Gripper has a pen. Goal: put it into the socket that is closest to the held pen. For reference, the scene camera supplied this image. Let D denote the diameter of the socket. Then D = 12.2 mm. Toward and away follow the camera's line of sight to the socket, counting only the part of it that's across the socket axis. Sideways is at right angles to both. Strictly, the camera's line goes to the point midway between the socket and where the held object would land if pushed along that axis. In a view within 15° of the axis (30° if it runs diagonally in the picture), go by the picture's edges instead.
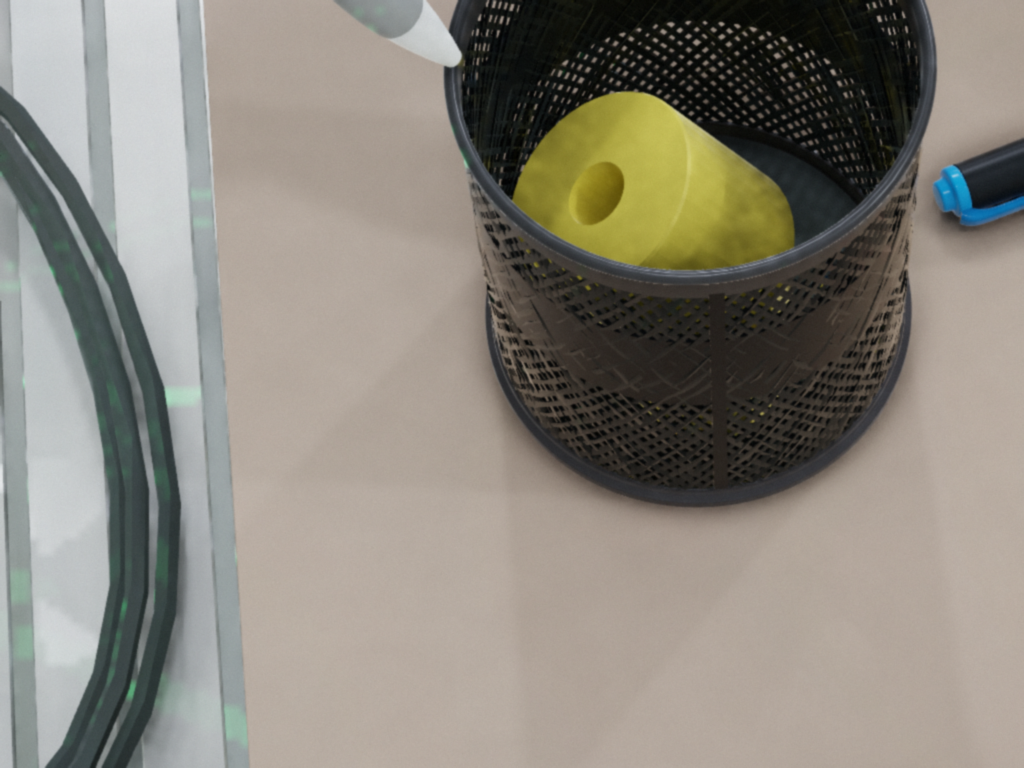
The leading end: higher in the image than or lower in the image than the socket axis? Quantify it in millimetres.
higher, 5 mm

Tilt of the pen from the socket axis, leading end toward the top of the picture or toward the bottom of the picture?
down

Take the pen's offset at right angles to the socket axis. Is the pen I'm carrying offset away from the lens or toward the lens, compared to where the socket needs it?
It's offset away from the lens.

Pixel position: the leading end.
(454, 59)

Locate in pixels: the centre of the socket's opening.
(596, 193)

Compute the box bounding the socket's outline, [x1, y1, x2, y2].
[568, 162, 624, 225]

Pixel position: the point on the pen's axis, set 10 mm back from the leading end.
(419, 30)

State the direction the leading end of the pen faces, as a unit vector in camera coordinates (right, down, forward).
[0.55, 0.40, 0.73]

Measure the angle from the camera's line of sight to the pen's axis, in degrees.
48 degrees

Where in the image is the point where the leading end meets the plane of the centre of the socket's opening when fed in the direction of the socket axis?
(600, 158)

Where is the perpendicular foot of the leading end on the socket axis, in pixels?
(449, 95)

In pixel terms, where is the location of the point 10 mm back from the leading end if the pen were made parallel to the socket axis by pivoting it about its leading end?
(416, 33)
